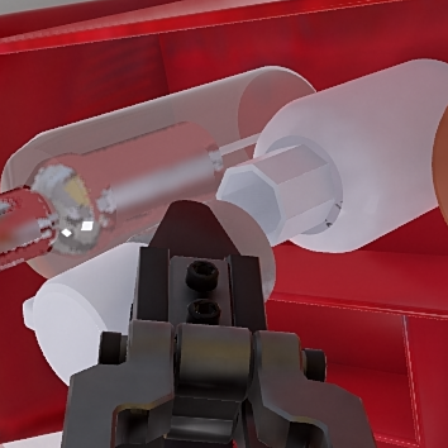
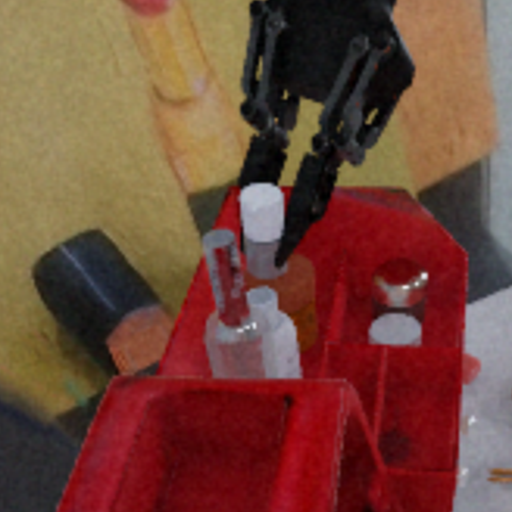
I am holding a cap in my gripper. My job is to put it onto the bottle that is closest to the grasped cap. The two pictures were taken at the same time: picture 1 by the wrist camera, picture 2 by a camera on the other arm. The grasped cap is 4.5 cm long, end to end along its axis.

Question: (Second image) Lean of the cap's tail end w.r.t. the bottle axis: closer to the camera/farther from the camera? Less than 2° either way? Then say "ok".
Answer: ok
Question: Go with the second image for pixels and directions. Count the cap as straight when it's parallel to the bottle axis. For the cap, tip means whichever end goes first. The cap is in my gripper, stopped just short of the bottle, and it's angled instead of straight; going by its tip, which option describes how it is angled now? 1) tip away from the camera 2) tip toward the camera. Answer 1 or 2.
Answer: 1
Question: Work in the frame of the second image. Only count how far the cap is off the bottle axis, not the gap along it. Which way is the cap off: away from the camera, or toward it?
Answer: away
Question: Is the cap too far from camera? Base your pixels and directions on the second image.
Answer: Yes
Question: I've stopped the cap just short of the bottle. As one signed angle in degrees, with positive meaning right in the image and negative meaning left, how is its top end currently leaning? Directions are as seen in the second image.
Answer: 2.8°
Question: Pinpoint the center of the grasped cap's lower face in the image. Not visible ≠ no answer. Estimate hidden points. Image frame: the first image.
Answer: (231, 254)
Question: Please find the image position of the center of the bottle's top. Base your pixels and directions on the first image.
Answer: (250, 207)
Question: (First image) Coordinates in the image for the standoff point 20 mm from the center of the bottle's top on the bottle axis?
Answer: (189, 233)
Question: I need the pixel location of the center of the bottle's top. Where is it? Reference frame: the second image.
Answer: (260, 296)
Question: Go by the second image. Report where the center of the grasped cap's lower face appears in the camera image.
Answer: (267, 267)
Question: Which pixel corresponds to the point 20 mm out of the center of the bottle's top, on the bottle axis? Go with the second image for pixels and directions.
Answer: (255, 266)
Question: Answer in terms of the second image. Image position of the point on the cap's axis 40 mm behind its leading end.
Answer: (261, 202)
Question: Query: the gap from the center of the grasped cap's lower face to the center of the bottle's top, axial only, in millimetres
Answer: 16 mm
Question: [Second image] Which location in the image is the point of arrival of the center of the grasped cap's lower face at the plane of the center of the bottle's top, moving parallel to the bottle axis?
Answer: (271, 290)
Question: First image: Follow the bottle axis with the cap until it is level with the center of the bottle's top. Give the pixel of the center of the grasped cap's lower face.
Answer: (277, 233)
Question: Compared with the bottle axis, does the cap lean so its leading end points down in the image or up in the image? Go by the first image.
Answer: Up
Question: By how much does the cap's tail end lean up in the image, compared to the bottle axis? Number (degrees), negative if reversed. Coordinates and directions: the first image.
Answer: -2.6
